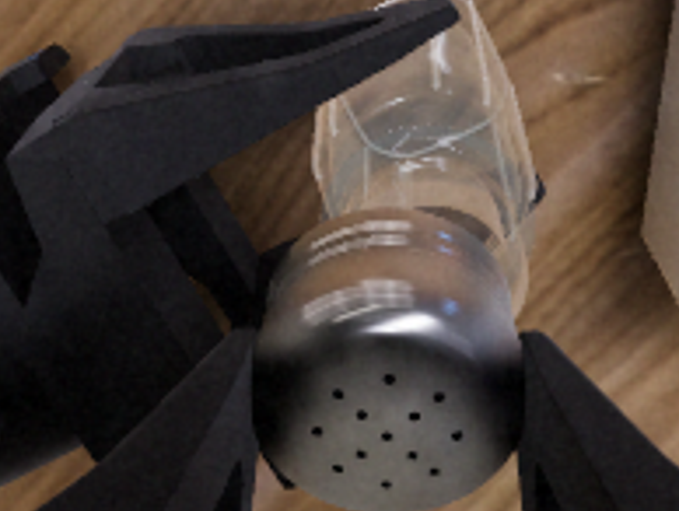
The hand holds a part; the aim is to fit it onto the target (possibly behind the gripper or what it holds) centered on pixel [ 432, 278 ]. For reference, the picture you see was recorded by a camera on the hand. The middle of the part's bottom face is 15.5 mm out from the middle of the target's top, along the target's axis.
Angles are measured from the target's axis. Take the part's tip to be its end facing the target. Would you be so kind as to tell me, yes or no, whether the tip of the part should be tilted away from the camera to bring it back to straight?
Yes
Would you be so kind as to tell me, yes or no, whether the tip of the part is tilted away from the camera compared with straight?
No
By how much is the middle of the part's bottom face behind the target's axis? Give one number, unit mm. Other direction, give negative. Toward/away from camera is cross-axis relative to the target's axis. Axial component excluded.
-5.1
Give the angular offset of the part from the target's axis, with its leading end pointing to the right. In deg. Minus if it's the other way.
0.0
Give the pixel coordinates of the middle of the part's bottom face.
[388, 310]
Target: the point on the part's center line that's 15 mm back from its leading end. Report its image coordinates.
[388, 394]
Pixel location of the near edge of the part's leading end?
[384, 206]
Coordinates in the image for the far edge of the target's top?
[433, 361]
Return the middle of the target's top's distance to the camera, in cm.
14.1 cm
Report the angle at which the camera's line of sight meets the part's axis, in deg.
40.3
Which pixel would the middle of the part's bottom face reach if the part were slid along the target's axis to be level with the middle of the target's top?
[389, 250]
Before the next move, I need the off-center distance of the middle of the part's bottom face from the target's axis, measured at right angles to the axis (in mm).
8.2
